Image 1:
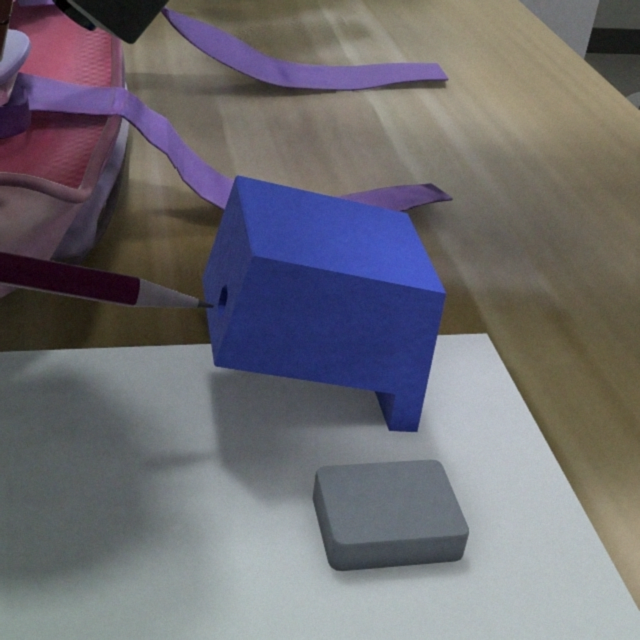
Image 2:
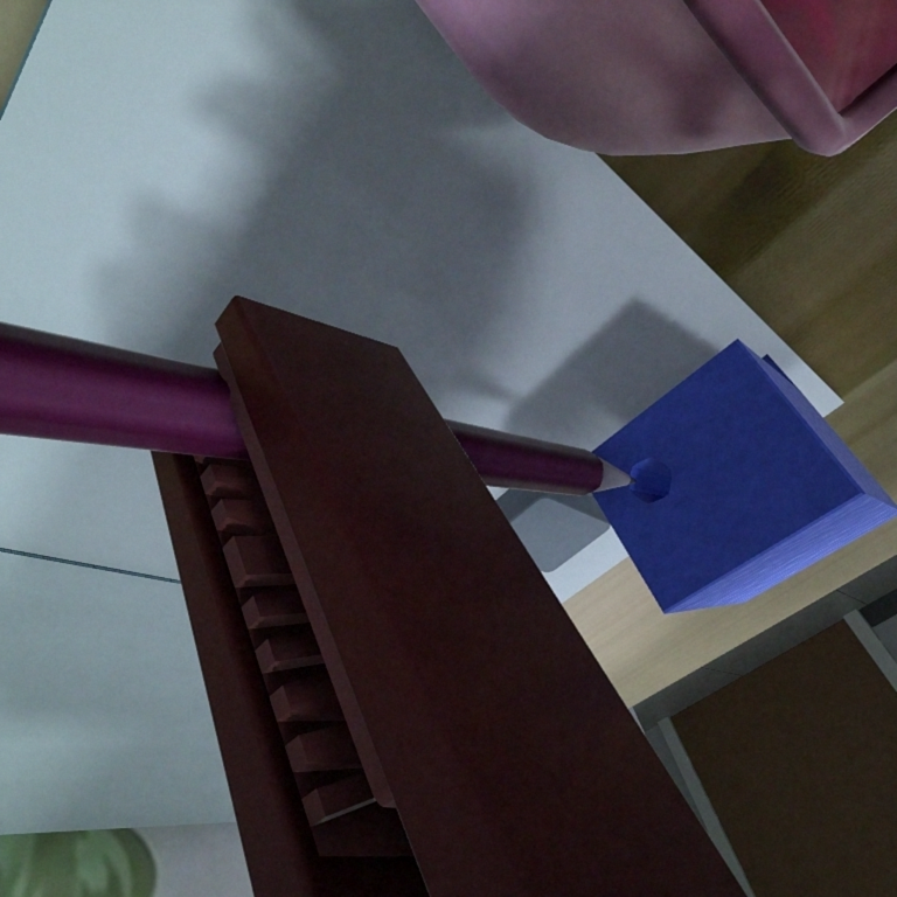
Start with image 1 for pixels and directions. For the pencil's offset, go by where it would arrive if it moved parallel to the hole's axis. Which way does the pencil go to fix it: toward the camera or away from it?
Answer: Away from the camera, 1.2 mm.
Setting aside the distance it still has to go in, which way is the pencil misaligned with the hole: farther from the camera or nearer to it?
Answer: Nearer
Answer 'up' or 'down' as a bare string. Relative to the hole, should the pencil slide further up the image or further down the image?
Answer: up
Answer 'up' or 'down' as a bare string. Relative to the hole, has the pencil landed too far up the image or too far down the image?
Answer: down
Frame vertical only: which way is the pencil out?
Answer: Toward the bottom
